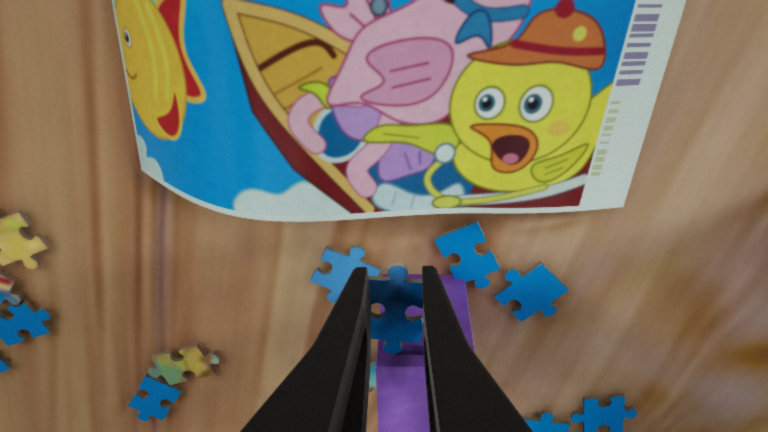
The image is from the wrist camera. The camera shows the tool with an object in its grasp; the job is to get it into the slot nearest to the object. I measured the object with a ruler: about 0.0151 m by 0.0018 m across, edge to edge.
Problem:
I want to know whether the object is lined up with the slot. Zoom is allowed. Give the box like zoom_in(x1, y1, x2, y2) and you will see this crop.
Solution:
zoom_in(260, 182, 510, 432)
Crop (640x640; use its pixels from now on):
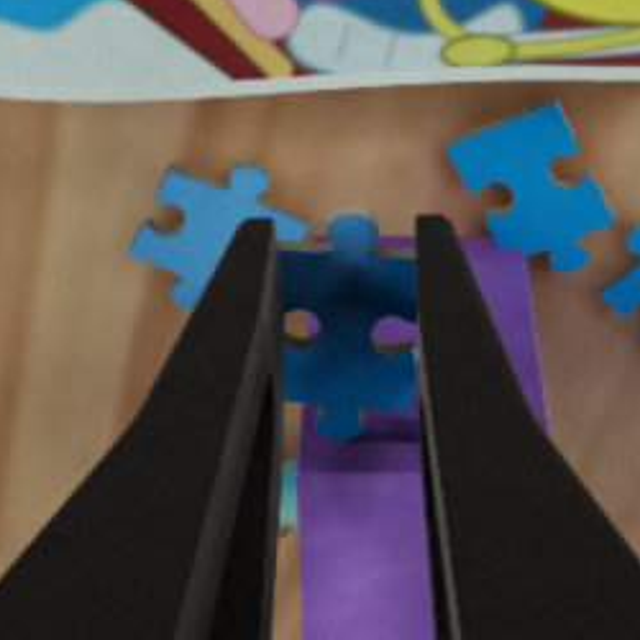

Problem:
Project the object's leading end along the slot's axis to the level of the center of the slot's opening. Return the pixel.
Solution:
(339, 447)

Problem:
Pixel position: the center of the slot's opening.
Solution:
(425, 430)

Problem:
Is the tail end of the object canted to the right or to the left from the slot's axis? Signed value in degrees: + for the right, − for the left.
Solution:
4

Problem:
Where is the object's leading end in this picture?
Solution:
(339, 434)

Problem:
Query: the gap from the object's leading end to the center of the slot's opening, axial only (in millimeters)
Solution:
2.0

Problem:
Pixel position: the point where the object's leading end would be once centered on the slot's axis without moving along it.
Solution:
(426, 416)

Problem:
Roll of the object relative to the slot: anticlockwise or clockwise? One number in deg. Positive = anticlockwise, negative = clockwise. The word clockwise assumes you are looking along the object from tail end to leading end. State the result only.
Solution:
-1

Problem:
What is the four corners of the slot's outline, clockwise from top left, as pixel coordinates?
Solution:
(348, 417), (502, 418), (504, 443), (347, 441)

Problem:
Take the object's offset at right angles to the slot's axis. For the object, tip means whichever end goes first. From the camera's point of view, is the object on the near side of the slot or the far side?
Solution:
The near side.

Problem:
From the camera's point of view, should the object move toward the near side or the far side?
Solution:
Toward the far side.

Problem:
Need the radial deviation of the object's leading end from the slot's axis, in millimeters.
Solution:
10.0
